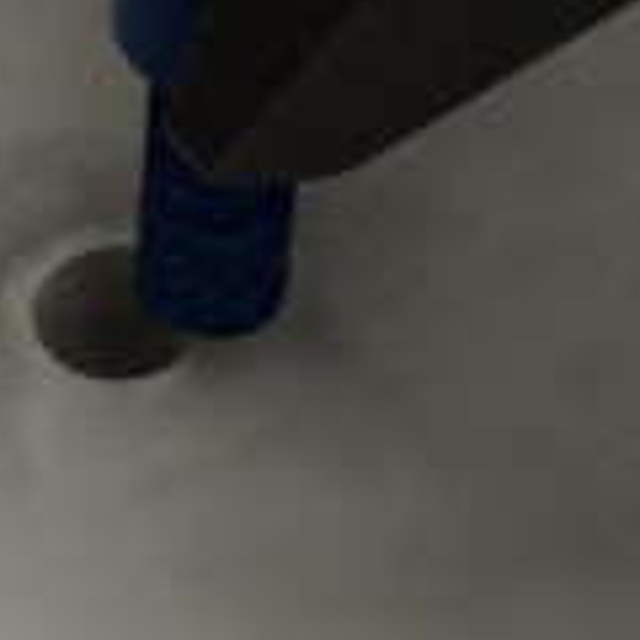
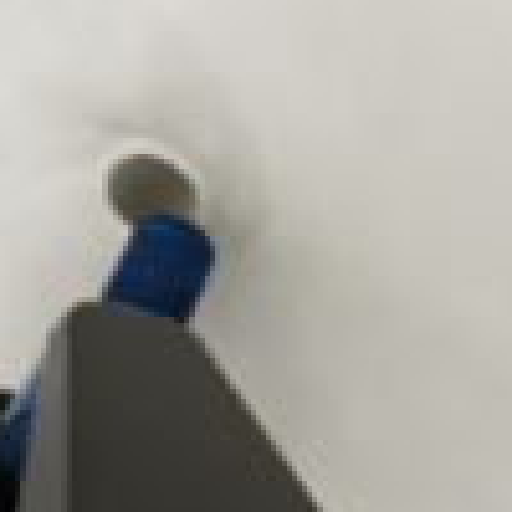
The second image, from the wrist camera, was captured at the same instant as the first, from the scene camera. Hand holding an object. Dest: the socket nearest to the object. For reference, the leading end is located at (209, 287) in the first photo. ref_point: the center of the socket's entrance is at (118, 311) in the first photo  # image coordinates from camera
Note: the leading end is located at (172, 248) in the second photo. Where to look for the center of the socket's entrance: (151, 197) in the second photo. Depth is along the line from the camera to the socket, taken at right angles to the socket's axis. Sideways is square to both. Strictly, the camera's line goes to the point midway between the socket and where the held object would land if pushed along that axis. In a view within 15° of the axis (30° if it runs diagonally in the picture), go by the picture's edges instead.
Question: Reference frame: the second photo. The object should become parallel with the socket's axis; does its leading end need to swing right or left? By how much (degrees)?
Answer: right, 5°

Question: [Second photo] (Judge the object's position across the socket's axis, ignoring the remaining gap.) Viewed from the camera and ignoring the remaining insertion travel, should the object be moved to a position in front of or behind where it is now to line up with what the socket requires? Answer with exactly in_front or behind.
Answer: in_front

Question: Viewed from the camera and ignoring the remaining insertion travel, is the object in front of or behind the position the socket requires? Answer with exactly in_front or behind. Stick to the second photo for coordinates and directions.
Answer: behind
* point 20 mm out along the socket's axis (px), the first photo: (114, 65)
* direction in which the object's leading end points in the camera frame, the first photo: [0.01, 0.63, 0.77]
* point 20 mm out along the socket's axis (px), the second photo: (61, 331)
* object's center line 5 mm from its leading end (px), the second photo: (157, 281)
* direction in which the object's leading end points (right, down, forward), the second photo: [0.25, -0.54, 0.80]
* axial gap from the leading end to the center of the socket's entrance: 1.4 mm
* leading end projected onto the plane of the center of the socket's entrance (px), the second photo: (178, 239)
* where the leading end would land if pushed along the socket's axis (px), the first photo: (209, 304)

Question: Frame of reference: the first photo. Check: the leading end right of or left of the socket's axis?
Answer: right
